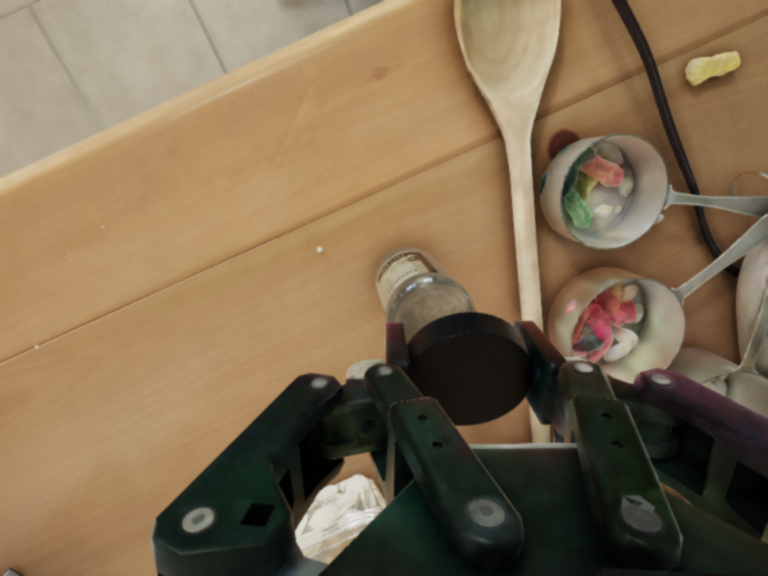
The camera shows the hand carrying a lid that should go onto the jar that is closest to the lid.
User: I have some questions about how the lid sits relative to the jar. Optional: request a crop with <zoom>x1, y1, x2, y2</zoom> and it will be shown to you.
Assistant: <zoom>350, 250, 590, 490</zoom>
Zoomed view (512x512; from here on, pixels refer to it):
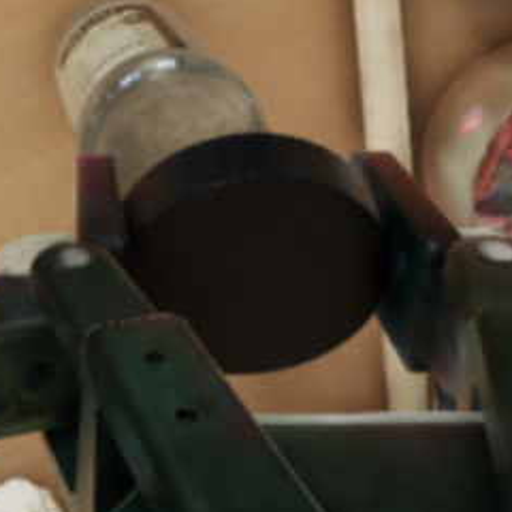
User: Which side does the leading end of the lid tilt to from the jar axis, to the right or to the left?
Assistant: right
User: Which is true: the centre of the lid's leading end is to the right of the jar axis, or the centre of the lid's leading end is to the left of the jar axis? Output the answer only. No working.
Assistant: right
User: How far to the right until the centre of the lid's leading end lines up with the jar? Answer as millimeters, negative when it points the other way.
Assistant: -1.8
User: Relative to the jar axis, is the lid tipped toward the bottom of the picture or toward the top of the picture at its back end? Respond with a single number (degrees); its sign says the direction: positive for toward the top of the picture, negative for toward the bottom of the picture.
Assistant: -17.2
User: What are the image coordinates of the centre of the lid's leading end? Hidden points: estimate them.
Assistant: (242, 237)
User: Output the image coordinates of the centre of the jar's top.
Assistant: (189, 172)
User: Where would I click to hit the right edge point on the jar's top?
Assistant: (278, 168)
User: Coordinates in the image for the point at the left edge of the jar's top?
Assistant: (99, 175)
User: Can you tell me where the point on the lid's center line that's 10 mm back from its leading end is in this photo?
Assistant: (252, 281)
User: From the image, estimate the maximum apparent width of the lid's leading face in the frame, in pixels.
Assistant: 266
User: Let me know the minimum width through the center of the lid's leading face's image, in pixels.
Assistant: 194
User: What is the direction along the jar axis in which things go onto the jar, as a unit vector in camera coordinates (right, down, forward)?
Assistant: [-0.10, -0.27, 0.96]
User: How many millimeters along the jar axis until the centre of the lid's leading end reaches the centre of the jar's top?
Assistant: 31.5 mm
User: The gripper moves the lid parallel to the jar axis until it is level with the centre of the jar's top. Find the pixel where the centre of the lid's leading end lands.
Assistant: (198, 168)
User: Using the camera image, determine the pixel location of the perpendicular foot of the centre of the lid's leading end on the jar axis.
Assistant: (231, 241)
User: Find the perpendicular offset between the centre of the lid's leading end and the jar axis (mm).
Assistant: 1.9
